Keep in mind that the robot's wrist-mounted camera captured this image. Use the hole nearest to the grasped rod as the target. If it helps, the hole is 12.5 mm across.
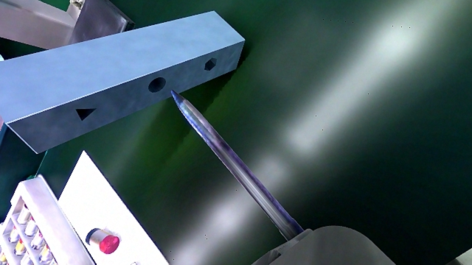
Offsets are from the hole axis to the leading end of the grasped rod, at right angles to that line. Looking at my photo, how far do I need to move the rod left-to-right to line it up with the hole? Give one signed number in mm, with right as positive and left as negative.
-4.6 mm
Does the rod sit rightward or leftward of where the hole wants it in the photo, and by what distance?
Rightward, 4.6 mm
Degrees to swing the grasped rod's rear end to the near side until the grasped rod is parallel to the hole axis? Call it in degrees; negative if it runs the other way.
-1
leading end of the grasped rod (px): x=172, y=91
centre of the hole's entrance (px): x=157, y=85
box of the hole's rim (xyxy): [148, 77, 166, 92]
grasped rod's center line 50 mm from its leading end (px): x=221, y=149
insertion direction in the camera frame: [-0.64, -0.72, 0.28]
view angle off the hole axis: 53 deg
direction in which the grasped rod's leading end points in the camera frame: [-0.64, -0.71, 0.29]
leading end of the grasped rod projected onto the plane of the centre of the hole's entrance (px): x=164, y=81
